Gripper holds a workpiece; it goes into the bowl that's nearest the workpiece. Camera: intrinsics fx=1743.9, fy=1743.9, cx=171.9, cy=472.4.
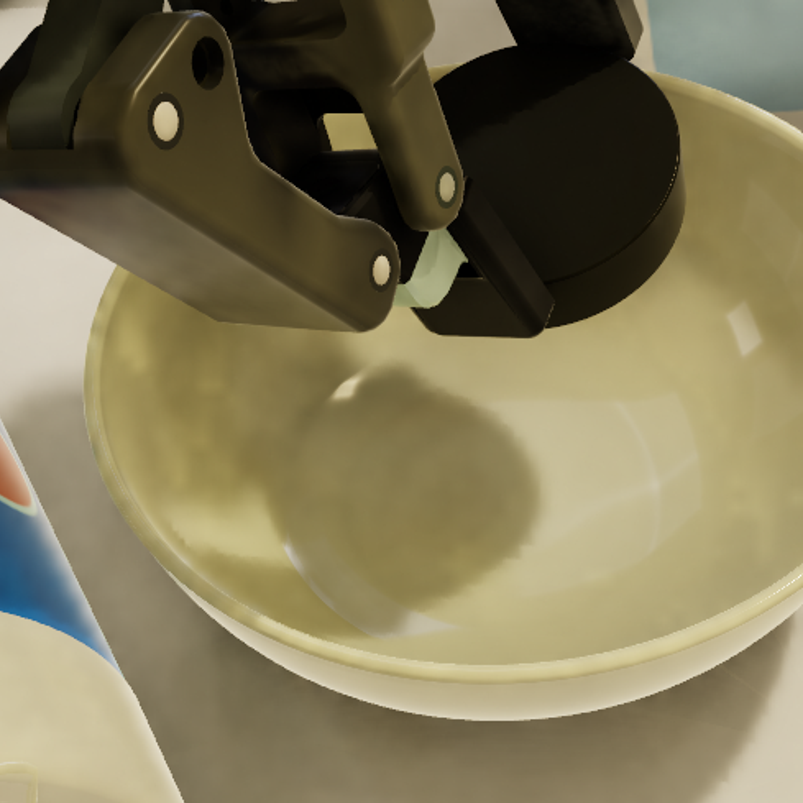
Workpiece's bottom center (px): [538, 208]
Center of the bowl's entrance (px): [486, 325]
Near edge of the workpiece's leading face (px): [549, 329]
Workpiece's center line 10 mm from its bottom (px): [530, 174]
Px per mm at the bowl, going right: 6.0
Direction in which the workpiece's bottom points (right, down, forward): [0.32, 0.43, 0.84]
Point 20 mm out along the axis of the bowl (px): [480, 240]
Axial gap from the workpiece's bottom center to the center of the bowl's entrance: 9 mm
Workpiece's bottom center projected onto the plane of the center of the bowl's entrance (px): [539, 245]
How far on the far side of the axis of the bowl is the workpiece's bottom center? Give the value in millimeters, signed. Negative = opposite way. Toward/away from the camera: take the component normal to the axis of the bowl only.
18
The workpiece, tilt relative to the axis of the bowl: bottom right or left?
Right
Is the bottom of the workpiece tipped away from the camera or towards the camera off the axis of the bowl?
Away
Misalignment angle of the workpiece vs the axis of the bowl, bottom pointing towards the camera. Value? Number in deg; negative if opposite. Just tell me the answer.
-12.2
